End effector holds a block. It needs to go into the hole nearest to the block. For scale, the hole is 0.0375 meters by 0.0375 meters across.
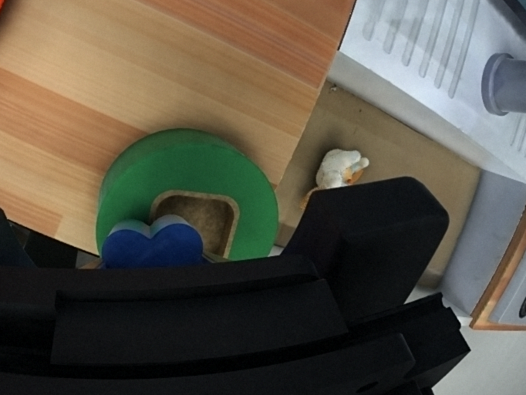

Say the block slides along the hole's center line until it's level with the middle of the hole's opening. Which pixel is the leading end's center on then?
(151, 248)
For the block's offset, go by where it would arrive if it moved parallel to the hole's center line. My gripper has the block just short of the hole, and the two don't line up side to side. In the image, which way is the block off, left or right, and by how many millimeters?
Left, 20 mm
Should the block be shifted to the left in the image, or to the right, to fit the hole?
It should be shifted to the right.
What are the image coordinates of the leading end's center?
(152, 255)
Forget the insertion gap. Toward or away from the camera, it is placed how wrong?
Too far away from the camera
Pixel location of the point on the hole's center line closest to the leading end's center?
(194, 240)
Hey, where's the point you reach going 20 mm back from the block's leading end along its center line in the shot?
(153, 264)
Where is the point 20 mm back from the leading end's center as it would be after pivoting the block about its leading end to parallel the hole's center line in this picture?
(157, 279)
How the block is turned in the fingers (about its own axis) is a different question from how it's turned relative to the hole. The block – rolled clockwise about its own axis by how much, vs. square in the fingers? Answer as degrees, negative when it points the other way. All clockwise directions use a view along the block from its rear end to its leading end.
-3
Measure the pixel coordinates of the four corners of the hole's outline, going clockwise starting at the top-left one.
(159, 192), (238, 201), (219, 270), (144, 263)
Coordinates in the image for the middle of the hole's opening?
(191, 234)
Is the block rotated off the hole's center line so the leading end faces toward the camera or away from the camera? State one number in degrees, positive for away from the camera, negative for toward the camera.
20
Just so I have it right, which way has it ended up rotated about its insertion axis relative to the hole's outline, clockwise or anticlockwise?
Anticlockwise
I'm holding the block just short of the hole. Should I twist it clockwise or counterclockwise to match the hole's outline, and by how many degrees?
Clockwise, 16 degrees.
